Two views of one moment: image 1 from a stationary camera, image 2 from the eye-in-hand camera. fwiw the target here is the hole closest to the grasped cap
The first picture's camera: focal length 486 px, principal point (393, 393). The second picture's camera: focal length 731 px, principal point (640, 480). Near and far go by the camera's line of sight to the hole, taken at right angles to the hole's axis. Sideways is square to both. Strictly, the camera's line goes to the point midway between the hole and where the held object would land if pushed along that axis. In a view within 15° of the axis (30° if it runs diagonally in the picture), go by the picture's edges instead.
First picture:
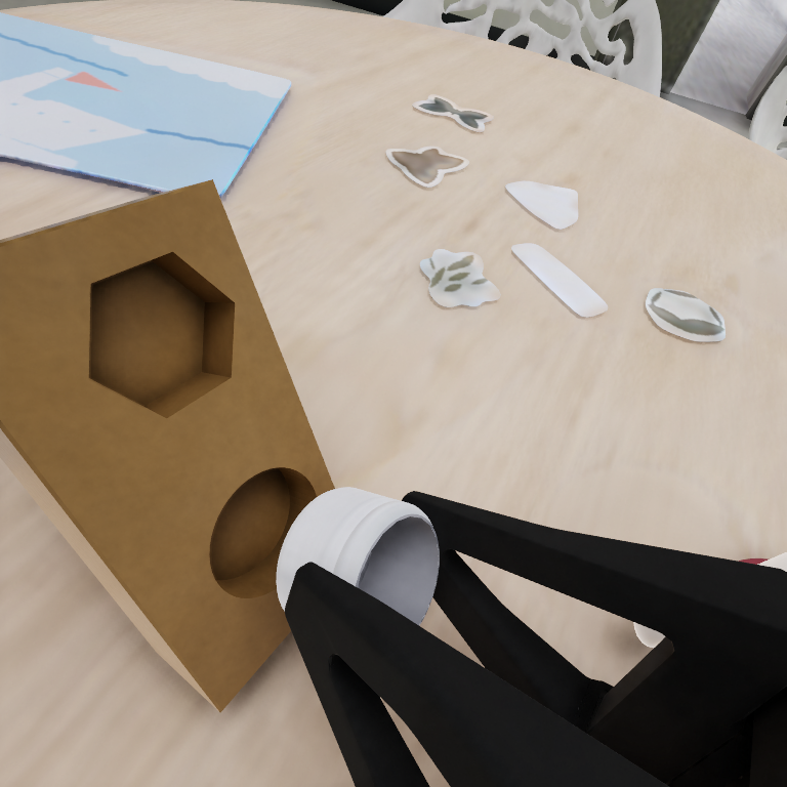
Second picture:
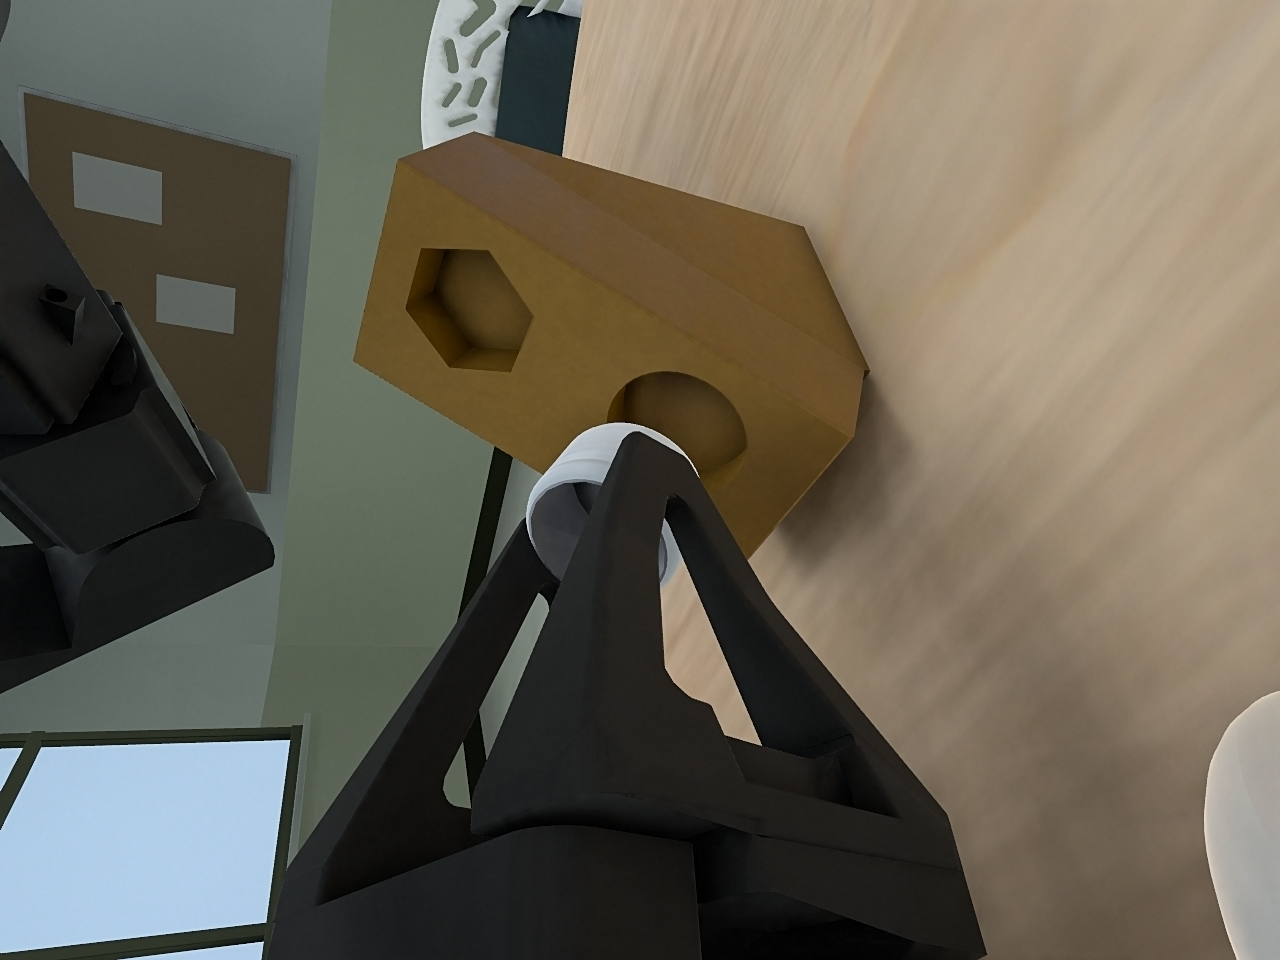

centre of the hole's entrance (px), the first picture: (269, 532)
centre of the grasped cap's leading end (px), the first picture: (328, 554)
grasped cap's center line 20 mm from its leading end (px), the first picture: (394, 581)
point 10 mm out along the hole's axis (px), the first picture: (294, 544)
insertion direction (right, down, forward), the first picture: [-0.78, -0.13, 0.61]
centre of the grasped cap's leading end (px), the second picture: (634, 485)
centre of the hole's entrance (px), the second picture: (674, 437)
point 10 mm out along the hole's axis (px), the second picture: (663, 459)
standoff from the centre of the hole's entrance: 23.6 mm
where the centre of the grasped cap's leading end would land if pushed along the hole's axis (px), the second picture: (665, 431)
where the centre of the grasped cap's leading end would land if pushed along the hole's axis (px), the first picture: (265, 524)

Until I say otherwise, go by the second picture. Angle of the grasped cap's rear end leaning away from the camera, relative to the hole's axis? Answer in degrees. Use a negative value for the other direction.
-1

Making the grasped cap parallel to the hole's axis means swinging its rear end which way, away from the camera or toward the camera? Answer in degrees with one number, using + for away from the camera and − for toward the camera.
+1

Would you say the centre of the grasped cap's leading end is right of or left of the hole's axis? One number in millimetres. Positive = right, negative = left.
-2.8

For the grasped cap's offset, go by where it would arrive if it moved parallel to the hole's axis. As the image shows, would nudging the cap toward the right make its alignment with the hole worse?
No

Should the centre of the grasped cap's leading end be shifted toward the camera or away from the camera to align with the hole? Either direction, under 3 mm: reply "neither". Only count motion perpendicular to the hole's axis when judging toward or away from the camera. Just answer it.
neither

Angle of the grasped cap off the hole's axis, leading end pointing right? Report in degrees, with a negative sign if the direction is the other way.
+3
